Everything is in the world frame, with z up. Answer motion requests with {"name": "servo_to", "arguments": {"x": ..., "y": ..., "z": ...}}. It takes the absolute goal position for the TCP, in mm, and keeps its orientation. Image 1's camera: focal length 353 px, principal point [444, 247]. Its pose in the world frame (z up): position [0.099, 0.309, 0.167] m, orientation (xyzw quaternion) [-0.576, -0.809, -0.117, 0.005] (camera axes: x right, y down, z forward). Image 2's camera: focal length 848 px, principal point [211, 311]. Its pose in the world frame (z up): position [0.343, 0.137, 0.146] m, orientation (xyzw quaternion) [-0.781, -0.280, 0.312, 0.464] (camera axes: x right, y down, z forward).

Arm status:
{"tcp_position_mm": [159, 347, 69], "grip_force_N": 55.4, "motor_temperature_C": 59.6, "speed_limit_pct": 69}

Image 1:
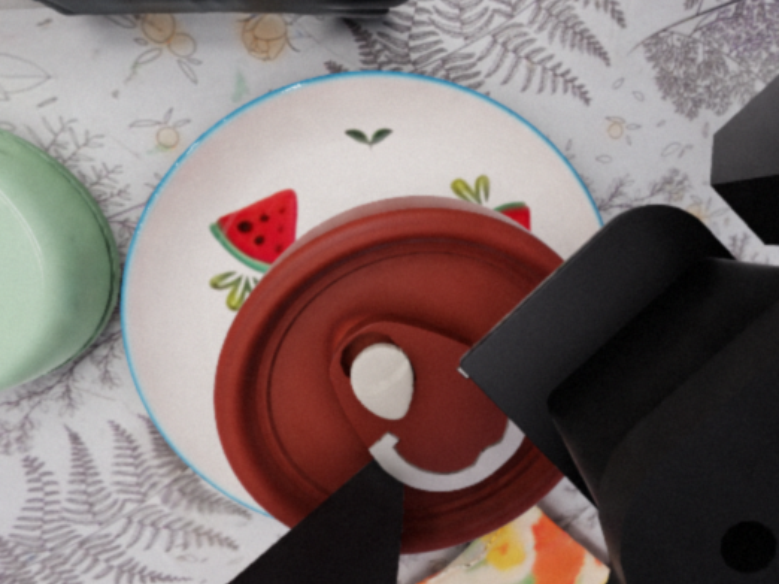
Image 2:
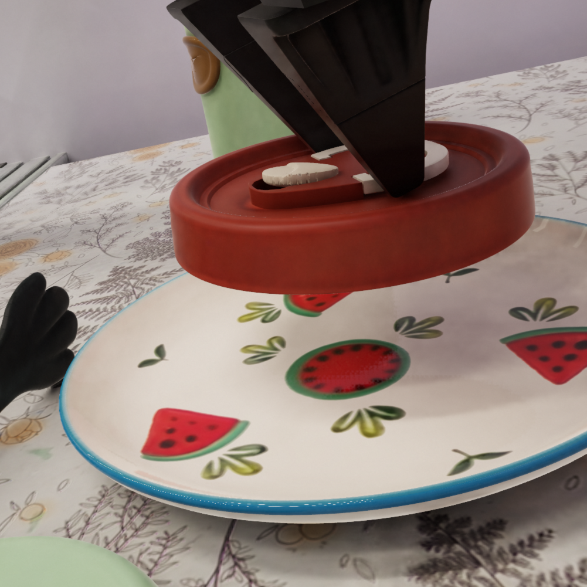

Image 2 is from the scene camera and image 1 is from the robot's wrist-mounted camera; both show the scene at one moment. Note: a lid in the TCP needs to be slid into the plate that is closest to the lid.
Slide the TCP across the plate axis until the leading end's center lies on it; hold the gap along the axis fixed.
{"name": "servo_to", "arguments": {"x": 162, "y": 338, "z": 69}}

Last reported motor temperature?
59.6 C

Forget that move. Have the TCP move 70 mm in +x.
{"name": "servo_to", "arguments": {"x": 229, "y": 347, "z": 69}}
